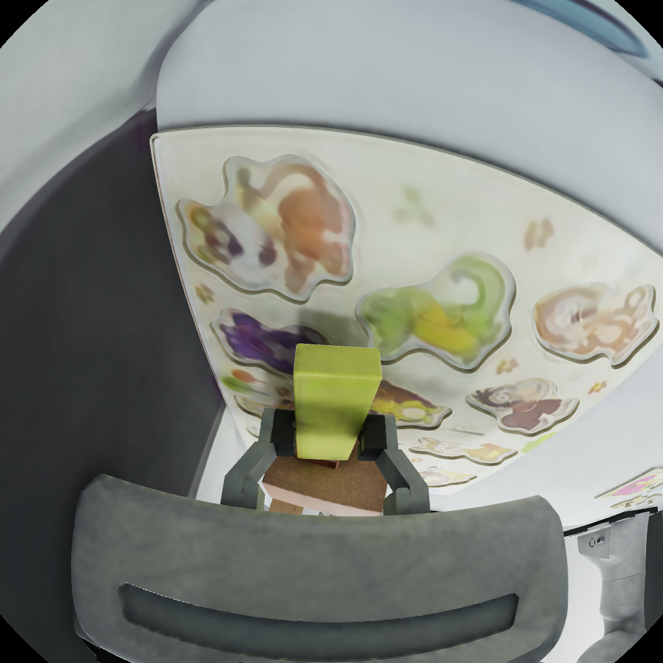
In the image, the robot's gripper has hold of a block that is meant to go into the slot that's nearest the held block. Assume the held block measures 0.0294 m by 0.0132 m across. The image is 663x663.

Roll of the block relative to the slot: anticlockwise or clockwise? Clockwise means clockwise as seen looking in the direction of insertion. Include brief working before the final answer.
Across its leading end, its midline runs from (297, 448) to (348, 450)
Matched to the slot, that would run from (298, 443) to (347, 455)
So it's rolled about 13° anticlockwise
Answer: Anticlockwise
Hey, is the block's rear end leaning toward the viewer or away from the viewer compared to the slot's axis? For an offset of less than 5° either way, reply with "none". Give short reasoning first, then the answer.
If it were straight, the block would be seen about 19° from end-on
It's seen about 20° from end-on
Its rear end leans 20 - 19 = 1° away from the viewer, so its leading end points toward the viewer
Answer: none
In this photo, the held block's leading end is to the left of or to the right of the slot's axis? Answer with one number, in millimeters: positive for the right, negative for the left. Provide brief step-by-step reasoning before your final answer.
Leading end at (322, 449), slot at (315, 452)
Gap along the axis ≈ 3.2 mm
Pushed straight in, it lands at (322, 451)
Its miss has a component of 7.2 px to the right
Scale that way ≈ 1.7 px/mm
Offset = 7.2 / 1.7 = 4.2 mm
Answer: 4.2
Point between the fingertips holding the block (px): (328, 415)
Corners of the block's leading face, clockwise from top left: (298, 437), (347, 440), (348, 461), (296, 458)
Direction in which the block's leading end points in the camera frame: [-0.08, 0.67, 0.74]
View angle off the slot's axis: 18°
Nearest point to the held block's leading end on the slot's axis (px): (315, 450)
